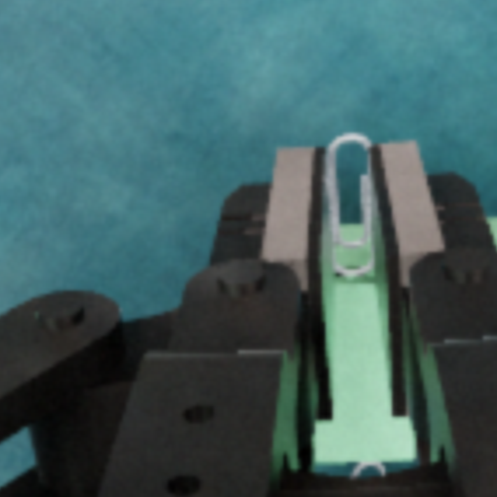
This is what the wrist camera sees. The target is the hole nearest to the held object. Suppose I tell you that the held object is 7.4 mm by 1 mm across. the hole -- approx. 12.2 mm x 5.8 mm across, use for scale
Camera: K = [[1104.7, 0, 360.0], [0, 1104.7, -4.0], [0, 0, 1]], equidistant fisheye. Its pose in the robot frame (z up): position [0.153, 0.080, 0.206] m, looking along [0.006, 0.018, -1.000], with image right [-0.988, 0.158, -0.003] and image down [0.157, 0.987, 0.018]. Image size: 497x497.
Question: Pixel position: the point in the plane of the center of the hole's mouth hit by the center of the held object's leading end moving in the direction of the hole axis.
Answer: (355, 286)

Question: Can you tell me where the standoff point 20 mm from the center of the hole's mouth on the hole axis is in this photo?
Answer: (359, 148)

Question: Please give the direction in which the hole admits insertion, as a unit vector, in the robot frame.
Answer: [0.12, 0.99, 0.00]

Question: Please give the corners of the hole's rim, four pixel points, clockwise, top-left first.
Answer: (327, 268), (402, 265), (403, 274), (326, 277)

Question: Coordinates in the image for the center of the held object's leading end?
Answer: (354, 274)

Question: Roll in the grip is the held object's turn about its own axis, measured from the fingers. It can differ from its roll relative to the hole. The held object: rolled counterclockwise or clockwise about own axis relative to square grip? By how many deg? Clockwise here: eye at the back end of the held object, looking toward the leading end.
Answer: Hard to tell from this view: somewhere between 9 deg clockwise and 25 deg counterclockwise. A closer look or another angle would help.

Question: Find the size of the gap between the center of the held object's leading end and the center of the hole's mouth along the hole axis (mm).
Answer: 2

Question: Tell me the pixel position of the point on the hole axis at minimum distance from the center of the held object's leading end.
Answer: (364, 260)

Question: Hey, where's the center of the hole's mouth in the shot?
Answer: (365, 271)

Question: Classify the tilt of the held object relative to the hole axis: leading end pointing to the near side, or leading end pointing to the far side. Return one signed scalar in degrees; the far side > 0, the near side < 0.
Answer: 32

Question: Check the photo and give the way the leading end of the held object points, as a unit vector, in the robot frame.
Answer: [0.10, 0.84, -0.53]

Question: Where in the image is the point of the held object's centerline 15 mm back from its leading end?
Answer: (350, 204)

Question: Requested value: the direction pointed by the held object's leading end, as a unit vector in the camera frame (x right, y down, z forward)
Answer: [0.04, 0.84, 0.54]

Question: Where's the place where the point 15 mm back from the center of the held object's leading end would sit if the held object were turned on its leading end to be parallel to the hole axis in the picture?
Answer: (350, 178)

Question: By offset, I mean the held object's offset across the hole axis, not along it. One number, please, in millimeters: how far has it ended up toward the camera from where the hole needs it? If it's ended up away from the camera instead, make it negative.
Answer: +8 mm

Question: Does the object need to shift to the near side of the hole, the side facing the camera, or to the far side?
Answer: far

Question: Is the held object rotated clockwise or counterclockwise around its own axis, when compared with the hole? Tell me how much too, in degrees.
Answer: Hard to tell from this view: somewhere between 26 deg clockwise and 8 deg counterclockwise. I'd look again from closer, or from another side.

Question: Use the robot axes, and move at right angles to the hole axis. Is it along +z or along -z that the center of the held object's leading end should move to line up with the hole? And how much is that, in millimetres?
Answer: 8 mm -z

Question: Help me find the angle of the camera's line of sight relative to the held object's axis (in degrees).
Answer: 43

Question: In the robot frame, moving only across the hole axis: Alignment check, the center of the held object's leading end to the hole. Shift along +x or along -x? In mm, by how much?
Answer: 2 mm -x

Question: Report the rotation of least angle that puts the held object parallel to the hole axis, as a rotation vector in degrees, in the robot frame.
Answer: [32, -4, 0]
